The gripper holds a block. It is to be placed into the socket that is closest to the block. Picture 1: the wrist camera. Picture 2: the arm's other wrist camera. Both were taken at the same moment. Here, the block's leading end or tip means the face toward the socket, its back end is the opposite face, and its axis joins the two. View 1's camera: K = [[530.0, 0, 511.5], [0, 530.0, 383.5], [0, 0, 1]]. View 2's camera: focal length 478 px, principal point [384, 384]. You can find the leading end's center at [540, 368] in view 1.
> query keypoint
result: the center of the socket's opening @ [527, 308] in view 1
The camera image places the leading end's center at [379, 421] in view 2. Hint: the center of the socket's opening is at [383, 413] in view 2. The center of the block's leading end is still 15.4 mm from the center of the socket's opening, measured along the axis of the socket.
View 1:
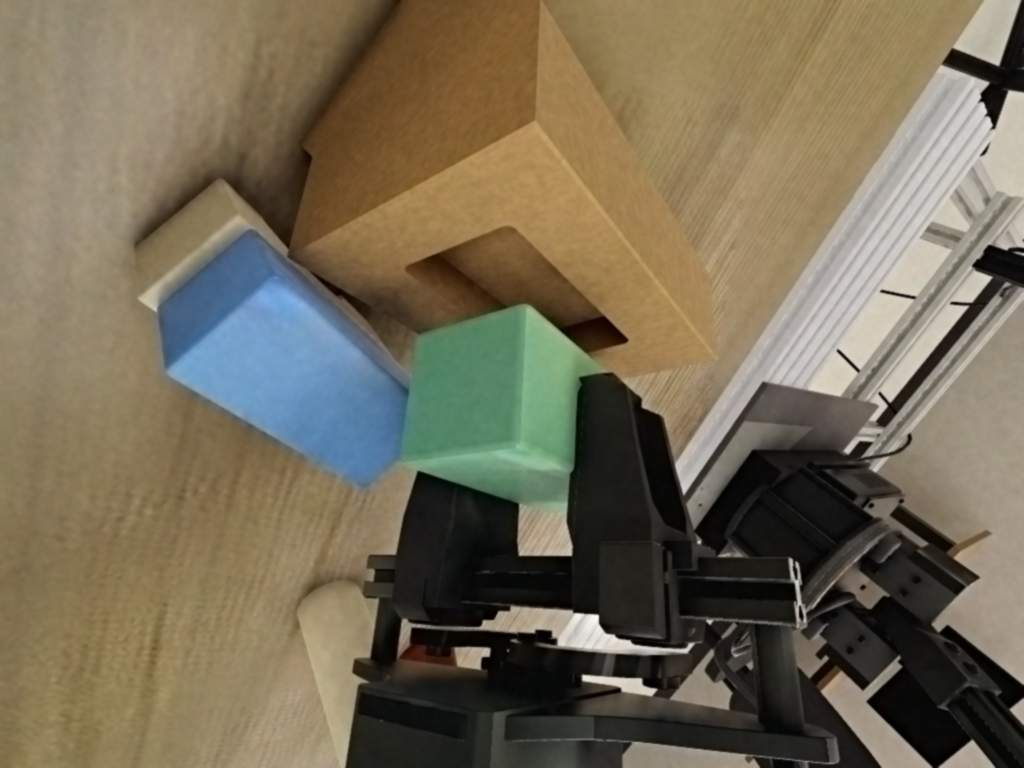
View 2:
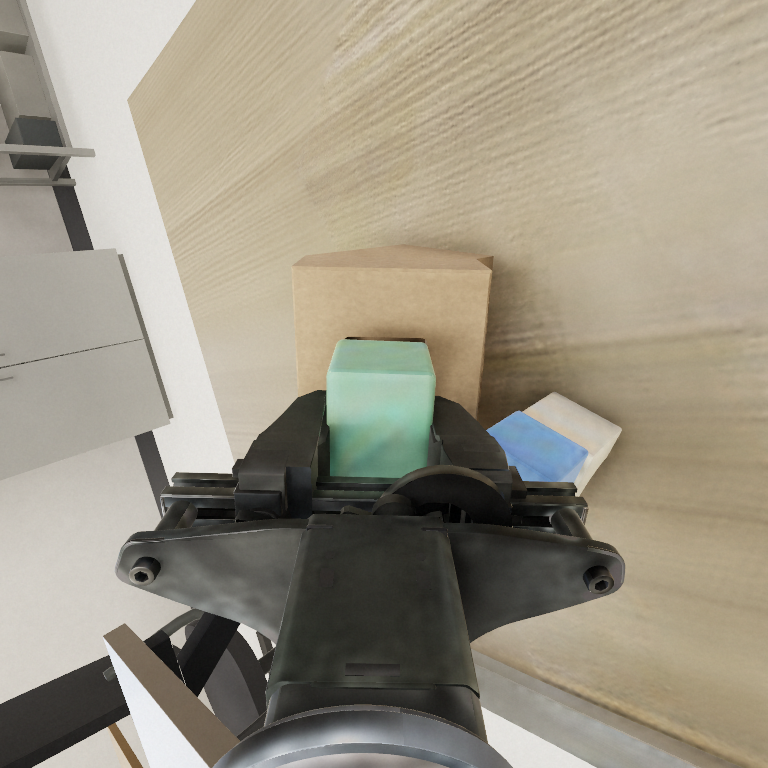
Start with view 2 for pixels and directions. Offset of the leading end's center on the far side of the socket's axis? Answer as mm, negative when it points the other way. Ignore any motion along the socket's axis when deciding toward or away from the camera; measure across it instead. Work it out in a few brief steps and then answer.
View 2: leading end at [379, 421], socket at [383, 413]
View 1: leading end at [540, 368], socket at [527, 308]
Let g be the gap along the axis, d the offset away from view 2's camera, and s the offset to the right in view 2
s ≈ -1.6 mm
In view 2 it looks 2.8 mm out along the axis: 0.43 g + 0.9 d + 0.01 s = 2.8
In view 1 it looks 14.5 mm out along the axis: 0.86 g - 0.42 d + 0.29 s = 14.5
Solving: g = 15.3 mm, d = -4.2 mm
Final answer: -4.2

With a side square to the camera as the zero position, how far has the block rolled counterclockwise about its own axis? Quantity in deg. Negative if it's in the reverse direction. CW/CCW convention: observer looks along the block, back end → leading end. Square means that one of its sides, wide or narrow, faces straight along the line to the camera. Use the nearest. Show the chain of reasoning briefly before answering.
Across its leading end, its midline runs from [336, 420] to [422, 423]
Square to the camera, that would run from [336, 420] to [422, 423]
So it's rolled about 0°
Final answer: 0

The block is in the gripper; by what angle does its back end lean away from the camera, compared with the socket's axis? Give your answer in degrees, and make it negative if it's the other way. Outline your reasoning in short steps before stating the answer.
Leading end at [379, 421]
20 mm back along its center line: [378, 451]
If it were straight, that would be at [378, 450]
The difference has a component of 0.3 px away from the camera
At about 2.89 px/mm, that's 0.3 / 2.89 = 0.1 mm
Its back end leans asin(0.1 / 20) = 0° that way
Final answer: 0

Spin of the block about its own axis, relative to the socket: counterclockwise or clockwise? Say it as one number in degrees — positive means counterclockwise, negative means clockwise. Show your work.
Across its leading end, its midline runs from [336, 420] to [422, 423]
Matched to the socket, that would run from [336, 420] to [422, 422]
So it's rolled about 1° clockwise
Final answer: -1

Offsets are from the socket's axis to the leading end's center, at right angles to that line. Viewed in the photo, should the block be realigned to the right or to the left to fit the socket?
Right

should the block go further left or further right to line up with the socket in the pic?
further right
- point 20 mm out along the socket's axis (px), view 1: [524, 381]
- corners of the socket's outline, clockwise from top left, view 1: [401, 268], [508, 221], [631, 341], [540, 364]
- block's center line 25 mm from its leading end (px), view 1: [536, 467]
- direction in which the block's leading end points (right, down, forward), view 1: [0.05, -0.92, 0.39]
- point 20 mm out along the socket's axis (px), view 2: [383, 438]
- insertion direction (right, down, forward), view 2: [0.01, -0.37, 0.93]
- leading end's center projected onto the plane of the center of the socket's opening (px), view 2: [380, 403]
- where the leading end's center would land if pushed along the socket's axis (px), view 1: [541, 314]

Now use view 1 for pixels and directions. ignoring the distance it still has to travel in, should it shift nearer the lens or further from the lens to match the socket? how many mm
nearer the lens, 2.6 mm

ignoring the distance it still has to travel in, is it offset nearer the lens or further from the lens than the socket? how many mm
further from the lens, 2.6 mm
